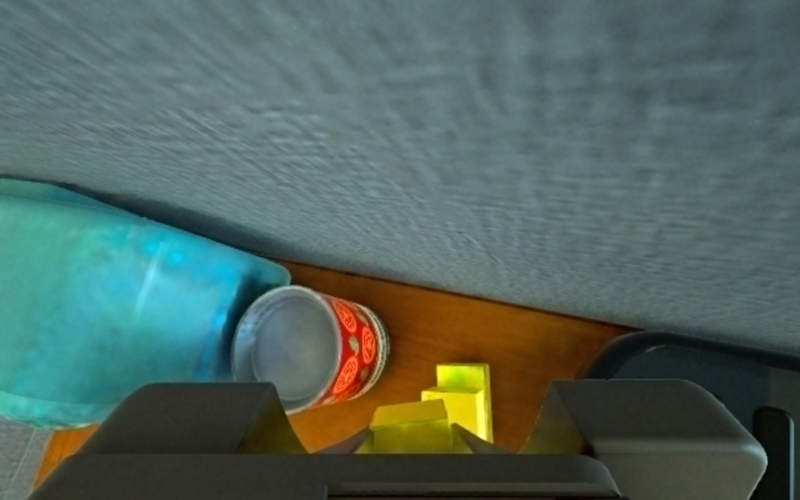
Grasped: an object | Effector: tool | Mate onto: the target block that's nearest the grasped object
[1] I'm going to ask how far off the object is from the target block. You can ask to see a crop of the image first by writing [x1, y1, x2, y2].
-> [320, 300, 520, 500]
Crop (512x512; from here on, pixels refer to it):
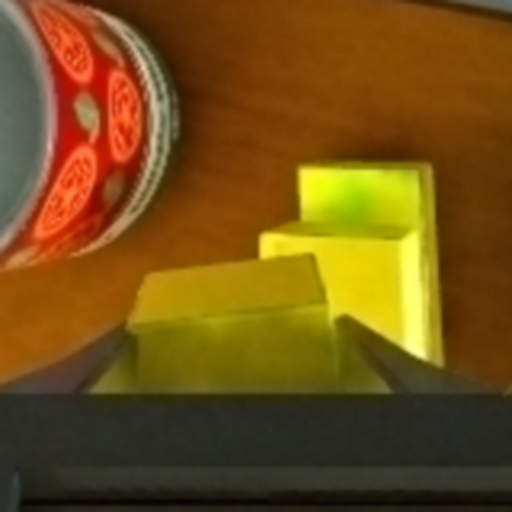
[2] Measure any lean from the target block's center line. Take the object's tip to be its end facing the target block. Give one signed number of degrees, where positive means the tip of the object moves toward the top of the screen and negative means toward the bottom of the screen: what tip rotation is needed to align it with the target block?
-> -7.0
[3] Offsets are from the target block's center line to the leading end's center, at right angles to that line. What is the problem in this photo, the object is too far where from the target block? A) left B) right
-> A
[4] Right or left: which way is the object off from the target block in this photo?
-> It's off to the left.
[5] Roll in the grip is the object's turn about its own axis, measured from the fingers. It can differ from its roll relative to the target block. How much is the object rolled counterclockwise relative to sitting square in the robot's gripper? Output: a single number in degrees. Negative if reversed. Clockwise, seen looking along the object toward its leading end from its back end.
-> 6.0
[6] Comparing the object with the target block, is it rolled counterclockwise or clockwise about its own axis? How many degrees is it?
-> Counterclockwise, 5.8°
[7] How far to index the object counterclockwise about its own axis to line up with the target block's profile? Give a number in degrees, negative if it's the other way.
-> -5.8
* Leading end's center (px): [241, 350]
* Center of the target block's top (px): [331, 320]
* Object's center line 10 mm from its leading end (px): [241, 372]
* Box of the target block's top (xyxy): [258, 231, 412, 416]
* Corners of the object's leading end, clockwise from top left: [143, 270], [318, 250], [341, 432], [162, 452]
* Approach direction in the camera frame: [0.30, 0.26, 0.92]
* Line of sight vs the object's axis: 18.2°
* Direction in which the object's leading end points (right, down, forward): [0.04, 0.15, 0.99]
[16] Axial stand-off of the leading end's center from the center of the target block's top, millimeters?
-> Can't tell exactly when looking along the axis: about 14 to 35 mm. A side view would help.
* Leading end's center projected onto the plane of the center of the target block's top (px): [282, 318]
